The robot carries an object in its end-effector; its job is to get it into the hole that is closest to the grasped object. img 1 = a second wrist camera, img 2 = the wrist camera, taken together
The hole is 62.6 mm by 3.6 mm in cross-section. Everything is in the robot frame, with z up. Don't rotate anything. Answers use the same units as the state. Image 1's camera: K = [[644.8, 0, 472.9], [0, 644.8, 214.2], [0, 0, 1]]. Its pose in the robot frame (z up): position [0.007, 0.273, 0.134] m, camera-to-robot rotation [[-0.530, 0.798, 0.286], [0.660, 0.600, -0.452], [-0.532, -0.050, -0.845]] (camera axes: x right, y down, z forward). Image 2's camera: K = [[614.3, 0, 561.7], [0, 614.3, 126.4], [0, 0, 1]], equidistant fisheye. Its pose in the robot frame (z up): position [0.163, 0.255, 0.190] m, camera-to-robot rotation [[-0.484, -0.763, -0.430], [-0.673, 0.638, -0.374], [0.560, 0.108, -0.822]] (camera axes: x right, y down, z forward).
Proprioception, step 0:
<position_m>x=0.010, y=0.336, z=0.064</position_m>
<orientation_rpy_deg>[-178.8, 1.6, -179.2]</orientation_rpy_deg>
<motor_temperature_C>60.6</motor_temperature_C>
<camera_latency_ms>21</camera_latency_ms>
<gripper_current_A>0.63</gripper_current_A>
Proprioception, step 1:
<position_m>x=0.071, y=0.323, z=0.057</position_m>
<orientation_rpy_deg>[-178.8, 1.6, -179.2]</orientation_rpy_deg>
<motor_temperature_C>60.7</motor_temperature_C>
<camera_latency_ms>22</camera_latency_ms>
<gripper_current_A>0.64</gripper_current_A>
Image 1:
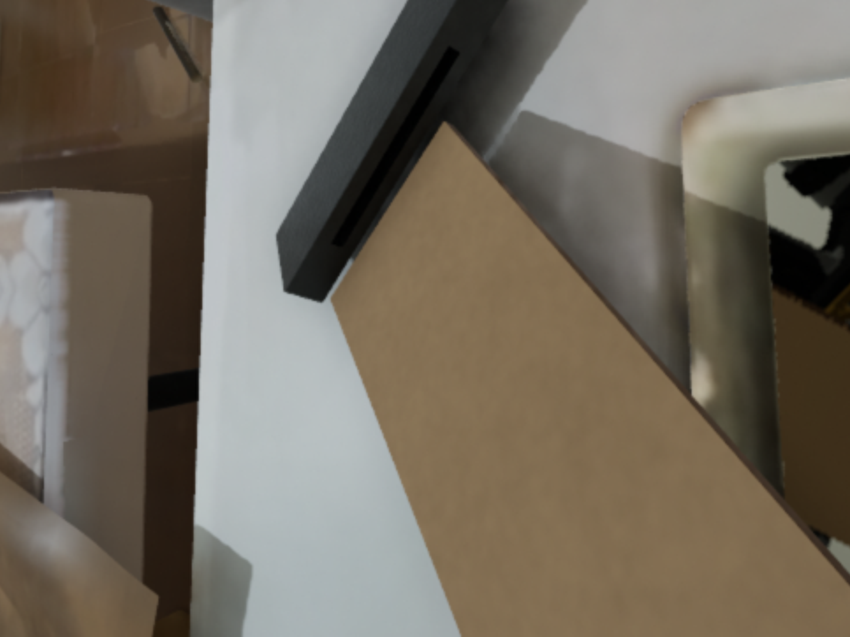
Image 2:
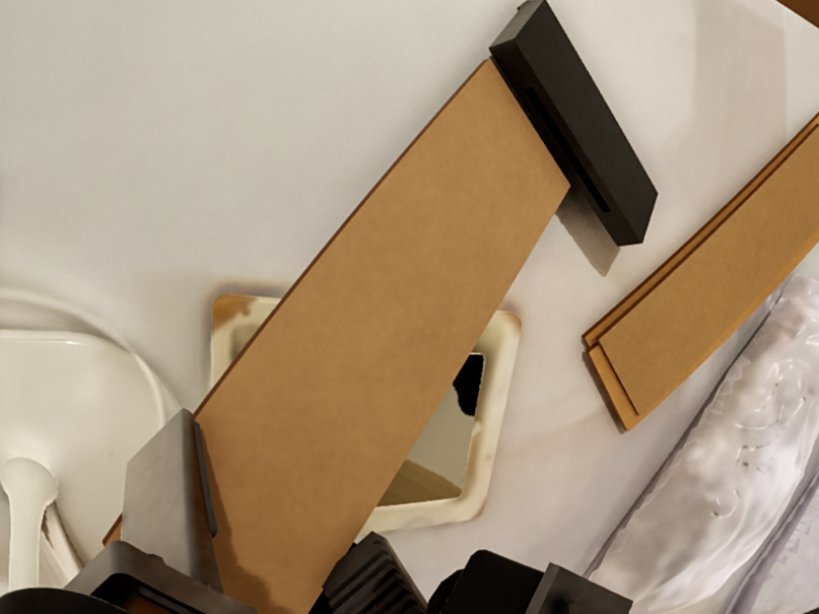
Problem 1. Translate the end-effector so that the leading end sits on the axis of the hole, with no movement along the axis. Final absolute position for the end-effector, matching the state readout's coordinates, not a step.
x=0.054, y=0.319, z=0.064
